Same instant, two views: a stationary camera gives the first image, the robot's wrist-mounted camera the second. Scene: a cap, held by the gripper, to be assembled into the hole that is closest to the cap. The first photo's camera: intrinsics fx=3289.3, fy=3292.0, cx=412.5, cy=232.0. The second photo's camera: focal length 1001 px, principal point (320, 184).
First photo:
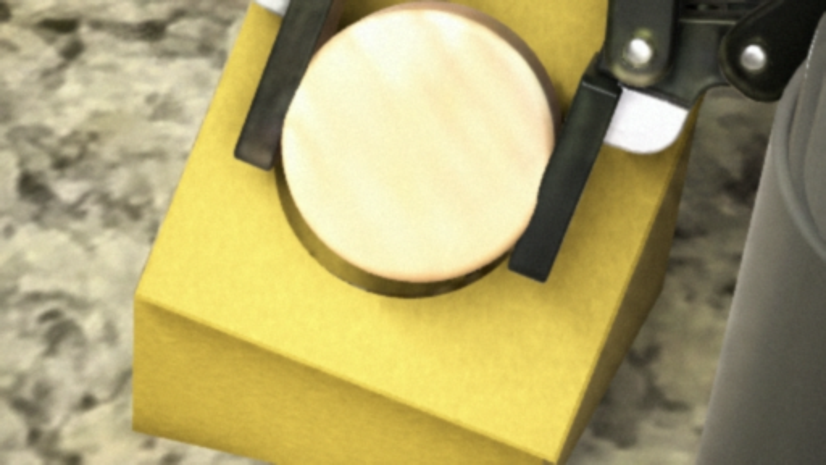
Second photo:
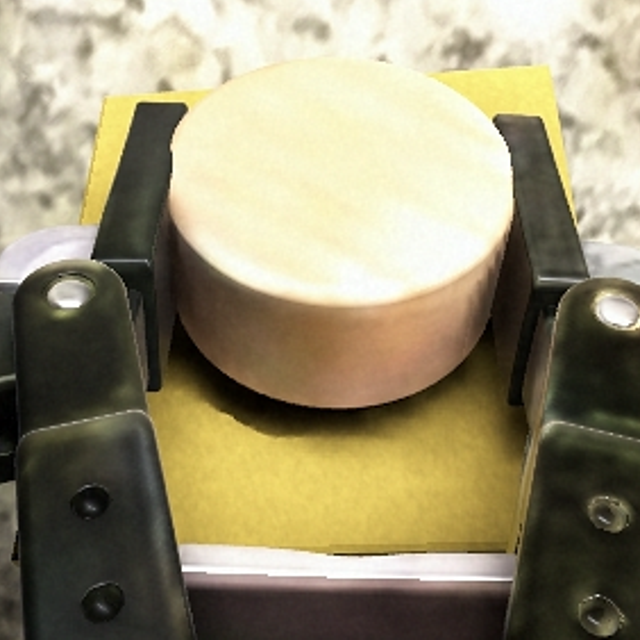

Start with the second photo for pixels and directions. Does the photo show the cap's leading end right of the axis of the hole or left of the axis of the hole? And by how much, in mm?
1.6 mm left

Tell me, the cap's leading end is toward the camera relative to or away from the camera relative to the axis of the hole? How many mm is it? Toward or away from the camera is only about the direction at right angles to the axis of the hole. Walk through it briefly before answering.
Leading end at (333, 275), hole at (342, 266)
Gap along the axis ≈ 6.7 mm
Pushed straight in, it lands at (337, 298)
Its miss has a component of 31.4 px toward the camera
Scale that way ≈ 5.52 px/mm
Offset = 31.4 / 5.52 = 5.7 mm
Answer: 5.7 mm toward

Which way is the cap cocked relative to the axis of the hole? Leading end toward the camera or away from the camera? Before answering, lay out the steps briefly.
Leading end at (333, 275)
20 mm back along its center line: (338, 175)
If it were straight, that would be at (316, 192)
The difference has a component of 14.2 px away from the camera
At about 5.97 px/mm, that's 14.2 / 5.97 = 2.4 mm
Its back end leans asin(2.4 / 20) = 7° that way, so its leading end points toward the camera
Answer: toward
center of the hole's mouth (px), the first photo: (410, 162)
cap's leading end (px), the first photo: (430, 133)
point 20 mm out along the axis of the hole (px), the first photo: (421, 165)
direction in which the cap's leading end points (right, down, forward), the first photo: [0.10, -0.13, 0.99]
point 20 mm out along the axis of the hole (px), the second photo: (327, 187)
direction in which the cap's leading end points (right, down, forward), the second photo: [-0.03, 0.72, 0.69]
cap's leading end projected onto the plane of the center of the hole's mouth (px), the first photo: (426, 132)

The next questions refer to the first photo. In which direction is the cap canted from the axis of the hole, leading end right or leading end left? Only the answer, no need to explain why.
right

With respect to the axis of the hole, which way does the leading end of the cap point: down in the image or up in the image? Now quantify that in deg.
5° up

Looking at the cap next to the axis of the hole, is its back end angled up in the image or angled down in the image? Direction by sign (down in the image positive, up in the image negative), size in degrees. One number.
5
